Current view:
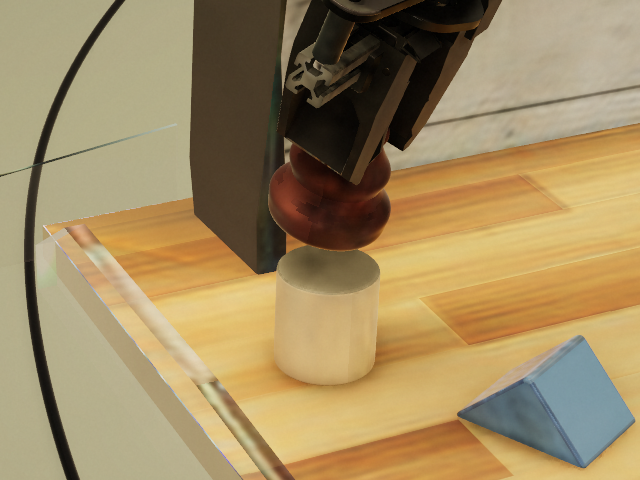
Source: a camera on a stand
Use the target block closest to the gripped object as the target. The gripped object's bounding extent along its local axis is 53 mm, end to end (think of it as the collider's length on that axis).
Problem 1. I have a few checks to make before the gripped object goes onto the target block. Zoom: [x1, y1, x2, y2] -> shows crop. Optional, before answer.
[190, 120, 410, 340]
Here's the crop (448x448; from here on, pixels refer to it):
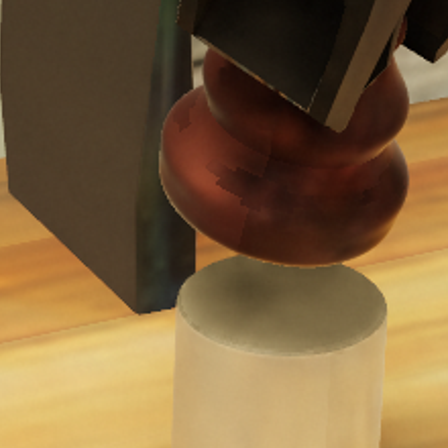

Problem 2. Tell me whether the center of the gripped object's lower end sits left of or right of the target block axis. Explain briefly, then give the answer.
Lower end at (271, 206), target block at (282, 299)
Gap along the axis ≈ 13.5 mm
Pushed straight on, it lands at (267, 294)
Its miss has a component of 15.0 px left
Scale that way ≈ 7.42 px/mm
Offset = 15.0 / 7.42 = 2.0 mm
Final answer: Left

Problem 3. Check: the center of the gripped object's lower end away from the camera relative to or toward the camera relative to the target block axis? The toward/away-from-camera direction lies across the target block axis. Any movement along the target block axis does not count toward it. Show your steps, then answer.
Lower end at (271, 206), target block at (282, 299)
Gap along the axis ≈ 13.5 mm
Pushed straight on, it lands at (267, 294)
Its miss has a component of 4.3 px away from the camera
Scale that way ≈ 3.63 px/mm
Offset = 4.3 / 3.63 = 1.2 mm
Final answer: Away

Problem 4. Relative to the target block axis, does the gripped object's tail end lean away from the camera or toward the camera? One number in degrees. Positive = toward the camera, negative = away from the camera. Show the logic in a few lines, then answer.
Lower end at (271, 206)
10 mm back along its center line: (289, 146)
If it were straight, that would be at (275, 139)
The difference has a component of 4.0 px toward the camera
At about 3.44 px/mm, that's 4.0 / 3.44 = 1.2 mm
Its tail end leans asin(1.2 / 10) = 7° that way, so its lower end points away from the camera
Final answer: 7

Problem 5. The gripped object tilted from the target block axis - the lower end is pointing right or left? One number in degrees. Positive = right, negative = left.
-11

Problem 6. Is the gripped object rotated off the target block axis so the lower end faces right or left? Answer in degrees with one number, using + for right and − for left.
-11
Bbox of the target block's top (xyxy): [176, 249, 388, 352]
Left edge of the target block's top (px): (175, 294)
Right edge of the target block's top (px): (389, 304)
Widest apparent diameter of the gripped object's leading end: 226 px
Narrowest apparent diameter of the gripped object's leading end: 126 px
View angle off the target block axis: 61°
